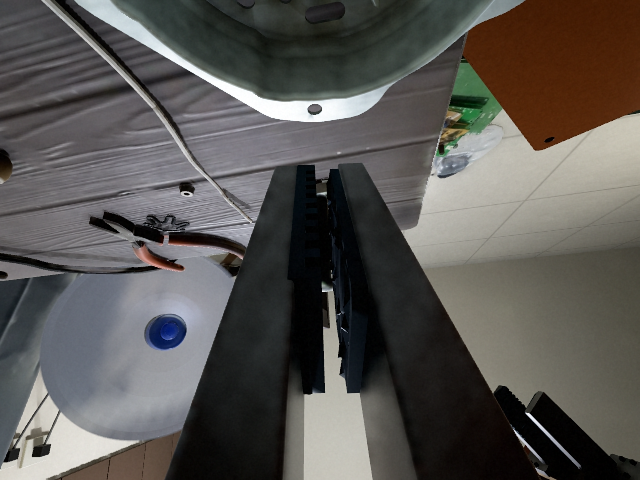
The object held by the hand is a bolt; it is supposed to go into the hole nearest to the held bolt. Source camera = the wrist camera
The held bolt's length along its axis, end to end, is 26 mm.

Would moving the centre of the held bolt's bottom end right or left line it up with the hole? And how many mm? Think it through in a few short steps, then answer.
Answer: Leading end at (319, 195), hole at (314, 109)
Gap along the axis ≈ 29.9 mm
Pushed straight in, it lands at (313, 109)
Its miss has a component of 1.0 px left
Scale that way ≈ 3.24 px/mm
Offset = 1.0 / 3.24 = 0.3 mm
Final answer: right, 0.3 mm
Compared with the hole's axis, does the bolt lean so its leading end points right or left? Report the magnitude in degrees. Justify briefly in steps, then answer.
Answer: Leading end at (319, 195)
20 mm back along its center line: (322, 267)
If it were straight, that would be at (324, 265)
The difference has a component of 1.5 px left
At about 3.91 px/mm, that's 1.5 / 3.91 = 0.4 mm
Its rear end leans asin(0.4 / 20) = 1° that way, so its leading end points right
Final answer: right, 1°
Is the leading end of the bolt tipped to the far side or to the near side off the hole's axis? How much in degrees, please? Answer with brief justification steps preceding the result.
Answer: Leading end at (319, 195)
20 mm back along its center line: (322, 267)
If it were straight, that would be at (324, 265)
The difference has a component of 1.8 px to the far side
At about 0.99 px/mm, that's 1.8 / 0.99 = 1.8 mm
Its rear end leans asin(1.8 / 20) = 5° that way, so its leading end points to the near side
Final answer: near side, 5°
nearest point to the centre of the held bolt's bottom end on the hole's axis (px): (320, 195)
